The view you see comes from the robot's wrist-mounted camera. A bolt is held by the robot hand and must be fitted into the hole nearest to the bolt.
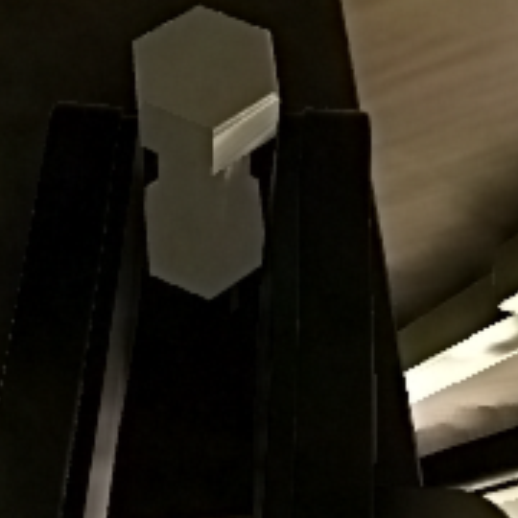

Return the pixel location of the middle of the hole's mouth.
[176, 279]

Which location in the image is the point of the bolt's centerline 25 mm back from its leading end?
[205, 100]

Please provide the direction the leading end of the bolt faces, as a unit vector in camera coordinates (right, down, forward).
[-0.04, 0.54, 0.84]

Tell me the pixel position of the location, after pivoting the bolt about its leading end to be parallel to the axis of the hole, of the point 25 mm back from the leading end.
[202, 112]

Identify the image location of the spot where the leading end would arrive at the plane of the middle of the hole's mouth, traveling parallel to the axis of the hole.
[203, 247]

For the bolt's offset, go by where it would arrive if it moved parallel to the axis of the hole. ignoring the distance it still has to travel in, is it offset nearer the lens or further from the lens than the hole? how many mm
further from the lens, 3.1 mm

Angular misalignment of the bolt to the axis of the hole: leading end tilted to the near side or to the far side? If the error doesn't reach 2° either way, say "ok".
near side

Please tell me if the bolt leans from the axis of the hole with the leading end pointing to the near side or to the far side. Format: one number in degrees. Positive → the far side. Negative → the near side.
-2.4

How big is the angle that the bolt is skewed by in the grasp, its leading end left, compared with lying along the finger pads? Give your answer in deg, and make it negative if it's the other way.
0.0

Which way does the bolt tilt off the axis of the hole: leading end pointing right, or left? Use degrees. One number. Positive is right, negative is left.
-0.6
